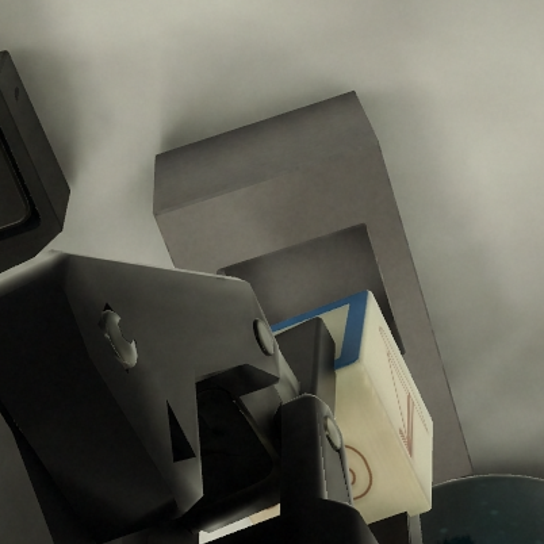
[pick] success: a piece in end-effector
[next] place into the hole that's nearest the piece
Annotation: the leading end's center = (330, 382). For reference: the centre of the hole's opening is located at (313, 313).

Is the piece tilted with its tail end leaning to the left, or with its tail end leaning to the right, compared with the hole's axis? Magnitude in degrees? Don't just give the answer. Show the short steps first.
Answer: Leading end at (330, 382)
10 mm back along its center line: (325, 408)
If it were straight, that would be at (336, 411)
The difference has a component of 10.6 px to the left
At about 5.62 px/mm, that's 10.6 / 5.62 = 1.9 mm
Its tail end leans asin(1.9 / 10) = 11° that way, so its leading end points to the right
Answer: 11° left
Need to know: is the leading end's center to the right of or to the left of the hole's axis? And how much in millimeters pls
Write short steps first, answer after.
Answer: Leading end at (330, 382), hole at (313, 313)
Gap along the axis ≈ 26.7 mm
Pushed straight in, it lands at (314, 315)
Its miss has a component of 0.7 px to the right
Scale that way ≈ 4.85 px/mm
Offset = 0.7 / 4.85 = 0.1 mm
Answer: 0.1 mm right
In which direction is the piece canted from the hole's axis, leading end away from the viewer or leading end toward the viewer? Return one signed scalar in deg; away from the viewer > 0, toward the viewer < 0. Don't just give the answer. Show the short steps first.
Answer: Leading end at (330, 382)
10 mm back along its center line: (325, 408)
If it were straight, that would be at (336, 411)
The difference has a component of 4.8 px toward the viewer
At about 4.73 px/mm, that's 4.8 / 4.73 = 1.0 mm
Its tail end leans asin(1.0 / 10) = 6° that way, so its leading end points away from the viewer
Answer: 6
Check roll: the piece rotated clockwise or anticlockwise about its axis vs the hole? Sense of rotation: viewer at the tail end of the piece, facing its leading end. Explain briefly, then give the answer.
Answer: Across its leading end, its midline runs from (259, 407) to (402, 356)
Matched to the hole, that would run from (255, 398) to (406, 365)
So it's rolled about 8° anticlockwise
Answer: Anticlockwise
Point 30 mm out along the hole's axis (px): (330, 389)
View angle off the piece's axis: 28°
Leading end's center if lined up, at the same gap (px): (328, 379)
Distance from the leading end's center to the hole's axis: 0.6 mm
